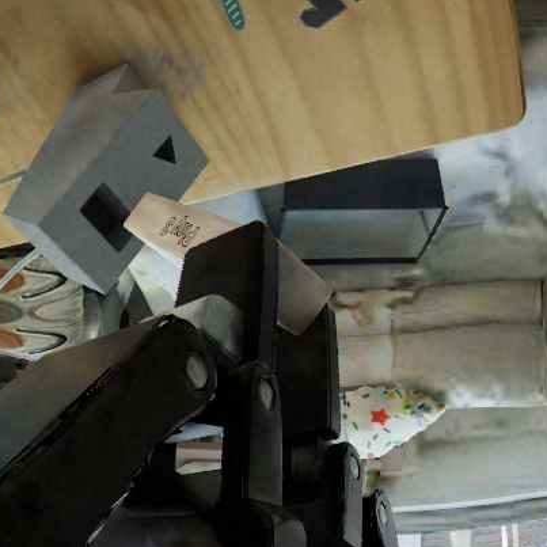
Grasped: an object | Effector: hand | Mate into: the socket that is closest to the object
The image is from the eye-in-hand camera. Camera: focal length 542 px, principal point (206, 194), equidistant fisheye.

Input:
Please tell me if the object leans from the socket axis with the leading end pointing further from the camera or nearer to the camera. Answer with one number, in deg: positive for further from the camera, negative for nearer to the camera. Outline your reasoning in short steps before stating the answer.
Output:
Leading end at (160, 228)
50 mm back along its center line: (232, 263)
If it were straight, that would be at (266, 250)
The difference has a component of 26.8 px nearer to the camera
At about 2.45 px/mm, that's 26.8 / 2.45 = 10.9 mm
Its tail end leans asin(10.9 / 50) = 13° that way, so its leading end points further from the camera
Answer: 13
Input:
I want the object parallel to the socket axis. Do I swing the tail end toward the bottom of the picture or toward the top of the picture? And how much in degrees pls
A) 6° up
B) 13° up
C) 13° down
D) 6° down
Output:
A
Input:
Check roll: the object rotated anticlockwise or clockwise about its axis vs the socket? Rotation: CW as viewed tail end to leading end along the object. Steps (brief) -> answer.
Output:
Across its leading end, its midline runs from (148, 245) to (173, 212)
Matched to the socket, that would run from (146, 243) to (175, 214)
So it's rolled about 8° anticlockwise
Answer: anticlockwise
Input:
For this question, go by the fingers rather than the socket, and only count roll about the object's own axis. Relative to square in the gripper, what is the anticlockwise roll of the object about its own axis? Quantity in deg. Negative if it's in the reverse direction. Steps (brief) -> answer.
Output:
Across its leading end, its midline runs from (148, 245) to (173, 212)
Square in the fingers, that would run from (146, 244) to (174, 213)
So it's rolled about 7° anticlockwise
Answer: 7
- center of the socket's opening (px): (111, 218)
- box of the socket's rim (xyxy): [78, 181, 141, 253]
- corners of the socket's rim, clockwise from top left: (103, 181), (141, 225), (119, 253), (78, 210)
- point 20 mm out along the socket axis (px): (139, 224)
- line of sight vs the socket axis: 32°
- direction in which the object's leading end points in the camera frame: [-0.46, -0.13, 0.88]
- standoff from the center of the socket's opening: 33.8 mm
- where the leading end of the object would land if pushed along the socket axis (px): (110, 218)
